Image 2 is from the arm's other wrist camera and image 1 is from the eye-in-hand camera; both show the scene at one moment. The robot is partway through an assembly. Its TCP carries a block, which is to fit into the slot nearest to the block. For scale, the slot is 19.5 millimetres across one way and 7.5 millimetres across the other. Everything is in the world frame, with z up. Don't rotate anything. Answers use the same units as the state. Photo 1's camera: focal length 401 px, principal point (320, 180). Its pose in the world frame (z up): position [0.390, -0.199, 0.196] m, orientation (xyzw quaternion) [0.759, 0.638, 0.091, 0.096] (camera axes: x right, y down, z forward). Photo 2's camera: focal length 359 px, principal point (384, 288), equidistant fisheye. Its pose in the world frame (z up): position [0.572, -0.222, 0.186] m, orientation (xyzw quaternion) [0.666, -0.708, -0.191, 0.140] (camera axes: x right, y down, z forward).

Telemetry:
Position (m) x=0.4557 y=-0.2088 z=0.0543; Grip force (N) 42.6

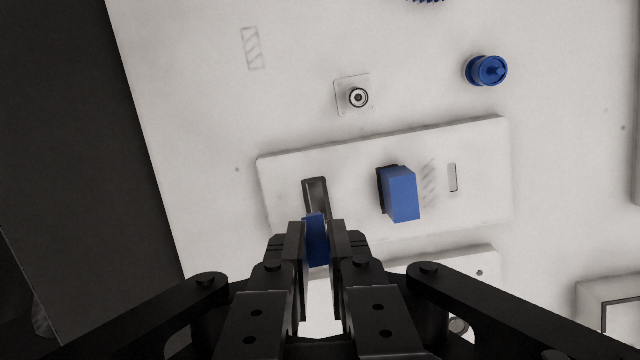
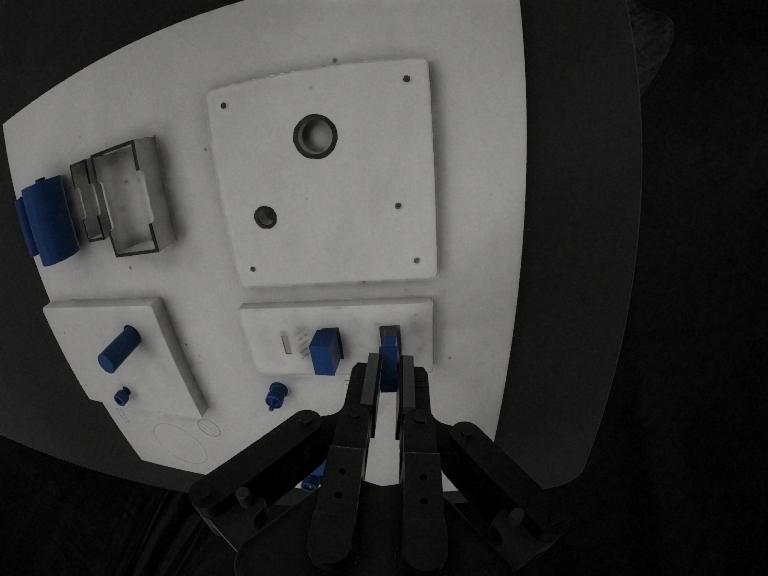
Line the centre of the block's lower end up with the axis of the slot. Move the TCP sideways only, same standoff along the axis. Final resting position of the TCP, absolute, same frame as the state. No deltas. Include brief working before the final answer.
Now at x=0.4557 y=-0.2088 z=0.0543
Move by x=-0.0083 y=0.0015 z=0.0000
x: 0.4557 - 0.0083 = 0.4474
y: -0.2088 + 0.0015 = -0.2073
z: 0.0543 + 0.0000 = 0.0543
So: x=0.4474 y=-0.2073 z=0.0543
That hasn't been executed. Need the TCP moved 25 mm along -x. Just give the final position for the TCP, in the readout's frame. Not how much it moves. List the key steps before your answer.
Now at x=0.4557 y=-0.2088 z=0.0543
Move by x=-0.0250 y=0.0000 z=0.0000
x: 0.4557 - 0.0250 = 0.4307
y: -0.2088 + 0.0000 = -0.2088
z: 0.0543 + 0.0000 = 0.0543
So: x=0.4307 y=-0.2088 z=0.0543
